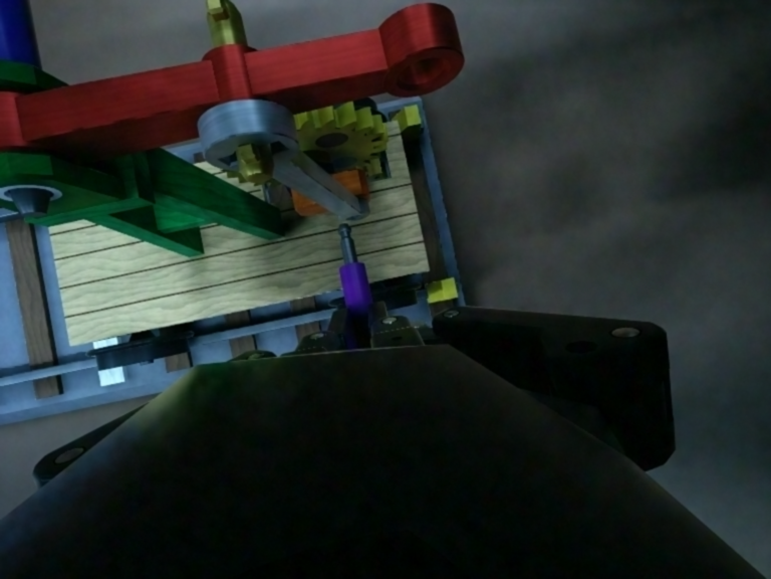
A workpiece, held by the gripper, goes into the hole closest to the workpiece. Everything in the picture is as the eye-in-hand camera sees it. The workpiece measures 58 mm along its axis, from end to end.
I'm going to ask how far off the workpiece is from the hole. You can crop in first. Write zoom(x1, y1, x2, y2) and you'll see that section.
zoom(280, 190, 390, 300)
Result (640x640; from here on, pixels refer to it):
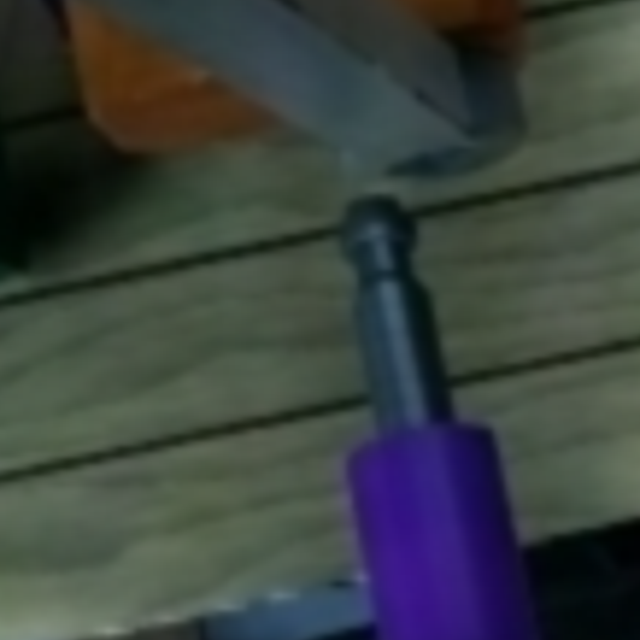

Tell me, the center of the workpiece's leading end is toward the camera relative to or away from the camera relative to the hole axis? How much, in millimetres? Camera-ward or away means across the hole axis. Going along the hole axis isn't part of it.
Unclear from this view: probably between 9.0 mm toward and 1.0 mm away. A closer look or another angle would help.

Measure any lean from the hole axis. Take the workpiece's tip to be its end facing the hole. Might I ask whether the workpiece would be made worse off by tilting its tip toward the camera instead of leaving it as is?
No

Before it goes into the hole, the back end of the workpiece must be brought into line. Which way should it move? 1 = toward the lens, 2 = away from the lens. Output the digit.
2
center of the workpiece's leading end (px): (371, 205)
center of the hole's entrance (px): (436, 161)
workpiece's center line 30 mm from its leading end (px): (448, 582)
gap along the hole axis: 3.3 mm
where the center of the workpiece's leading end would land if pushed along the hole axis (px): (362, 163)
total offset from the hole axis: 7.5 mm
